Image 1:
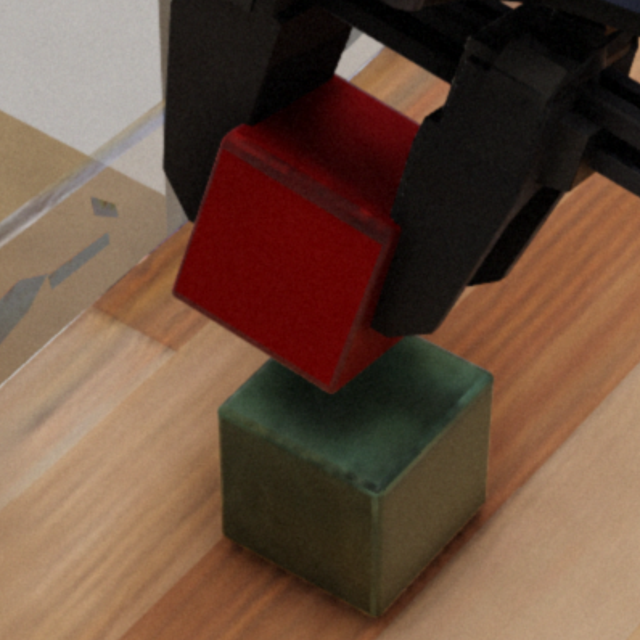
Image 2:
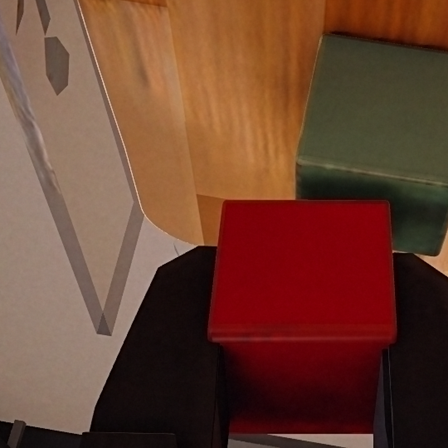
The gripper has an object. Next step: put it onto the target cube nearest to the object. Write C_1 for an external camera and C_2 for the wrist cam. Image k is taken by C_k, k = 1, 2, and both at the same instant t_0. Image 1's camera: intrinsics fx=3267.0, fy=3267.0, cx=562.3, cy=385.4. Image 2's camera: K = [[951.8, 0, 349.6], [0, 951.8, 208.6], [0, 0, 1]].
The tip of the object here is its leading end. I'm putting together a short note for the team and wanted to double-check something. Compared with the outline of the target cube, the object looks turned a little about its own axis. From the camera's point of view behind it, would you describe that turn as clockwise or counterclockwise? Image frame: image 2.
Counterclockwise
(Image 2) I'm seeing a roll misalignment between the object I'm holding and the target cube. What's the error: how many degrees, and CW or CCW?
3° CCW
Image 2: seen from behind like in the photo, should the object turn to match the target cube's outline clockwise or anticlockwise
clockwise
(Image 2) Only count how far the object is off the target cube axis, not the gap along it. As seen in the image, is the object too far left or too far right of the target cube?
Too far left
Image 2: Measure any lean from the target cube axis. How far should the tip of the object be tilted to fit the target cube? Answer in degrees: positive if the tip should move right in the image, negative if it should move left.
+8°
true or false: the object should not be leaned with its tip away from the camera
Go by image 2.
true
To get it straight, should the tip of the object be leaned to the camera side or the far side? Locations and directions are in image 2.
Lean it 16° to the camera side.
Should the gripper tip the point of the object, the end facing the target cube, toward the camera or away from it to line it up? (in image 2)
Toward the camera
